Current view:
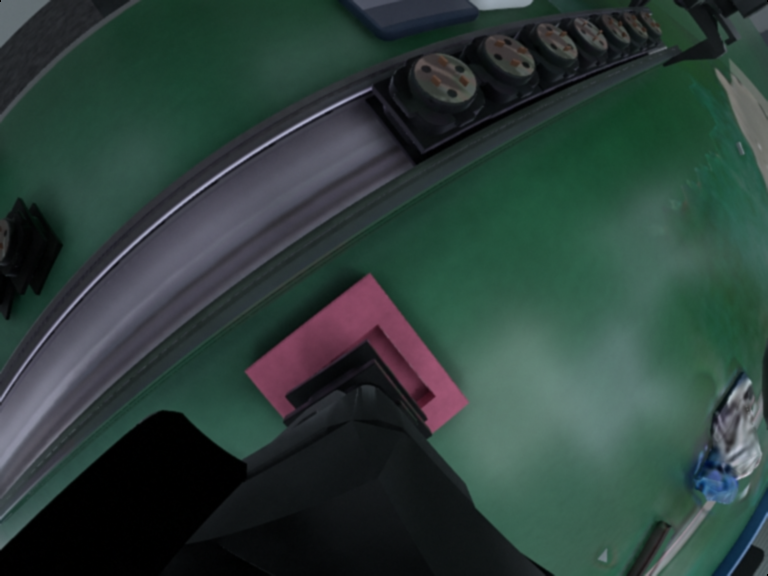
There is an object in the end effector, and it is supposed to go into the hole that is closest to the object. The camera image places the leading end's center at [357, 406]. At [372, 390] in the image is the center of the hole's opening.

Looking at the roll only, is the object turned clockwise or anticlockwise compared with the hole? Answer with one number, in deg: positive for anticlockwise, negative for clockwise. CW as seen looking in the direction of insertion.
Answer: -2

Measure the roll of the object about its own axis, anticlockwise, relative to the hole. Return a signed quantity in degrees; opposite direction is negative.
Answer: -2

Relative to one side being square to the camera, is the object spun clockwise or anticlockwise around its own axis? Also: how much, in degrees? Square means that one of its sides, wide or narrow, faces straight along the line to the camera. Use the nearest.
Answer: anticlockwise, 34°

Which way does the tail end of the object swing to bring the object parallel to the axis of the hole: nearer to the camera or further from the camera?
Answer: nearer

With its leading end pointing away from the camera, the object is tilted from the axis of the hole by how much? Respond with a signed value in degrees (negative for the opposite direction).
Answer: -9

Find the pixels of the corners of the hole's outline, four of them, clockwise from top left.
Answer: [305, 380], [378, 323], [436, 396], [367, 450]

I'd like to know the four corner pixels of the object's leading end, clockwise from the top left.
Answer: [286, 392], [367, 338], [426, 415], [350, 461]

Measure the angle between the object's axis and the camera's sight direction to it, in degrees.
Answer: 29°

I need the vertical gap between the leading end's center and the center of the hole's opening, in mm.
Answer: 17 mm

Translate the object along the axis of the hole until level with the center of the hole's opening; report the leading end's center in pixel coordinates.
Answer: [354, 394]

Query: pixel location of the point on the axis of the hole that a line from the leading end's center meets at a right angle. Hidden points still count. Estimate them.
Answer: [377, 401]
